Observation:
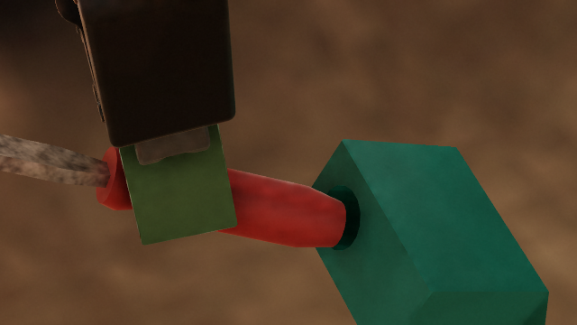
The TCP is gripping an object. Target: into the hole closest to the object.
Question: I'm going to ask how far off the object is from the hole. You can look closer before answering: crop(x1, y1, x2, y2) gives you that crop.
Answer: crop(190, 120, 390, 320)
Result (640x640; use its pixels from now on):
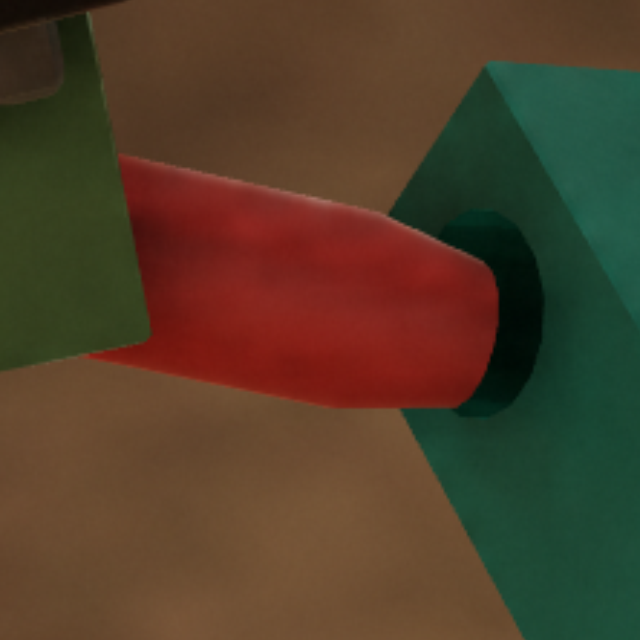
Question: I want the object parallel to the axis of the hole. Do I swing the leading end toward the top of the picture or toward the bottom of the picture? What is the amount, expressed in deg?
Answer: up, 9 deg
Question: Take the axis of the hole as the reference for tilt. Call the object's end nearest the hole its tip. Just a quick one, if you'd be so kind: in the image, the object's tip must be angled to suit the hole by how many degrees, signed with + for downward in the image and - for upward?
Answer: -9°
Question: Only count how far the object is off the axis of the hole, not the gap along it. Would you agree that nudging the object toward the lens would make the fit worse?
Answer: Yes
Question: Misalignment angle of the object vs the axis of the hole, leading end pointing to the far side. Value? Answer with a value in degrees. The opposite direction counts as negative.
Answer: -12
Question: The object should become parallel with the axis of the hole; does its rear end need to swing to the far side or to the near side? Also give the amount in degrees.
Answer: near side, 12 deg
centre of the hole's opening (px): (478, 313)
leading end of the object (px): (463, 333)
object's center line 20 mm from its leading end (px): (236, 285)
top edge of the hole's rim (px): (481, 207)
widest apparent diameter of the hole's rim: 210 px
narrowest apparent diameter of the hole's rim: 129 px
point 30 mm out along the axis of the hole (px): (173, 302)
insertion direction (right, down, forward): [0.80, 0.05, 0.59]
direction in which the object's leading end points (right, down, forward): [0.89, 0.20, 0.40]
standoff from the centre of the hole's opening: 4.2 mm
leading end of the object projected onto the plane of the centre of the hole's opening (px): (505, 335)
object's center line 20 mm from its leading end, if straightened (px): (259, 327)
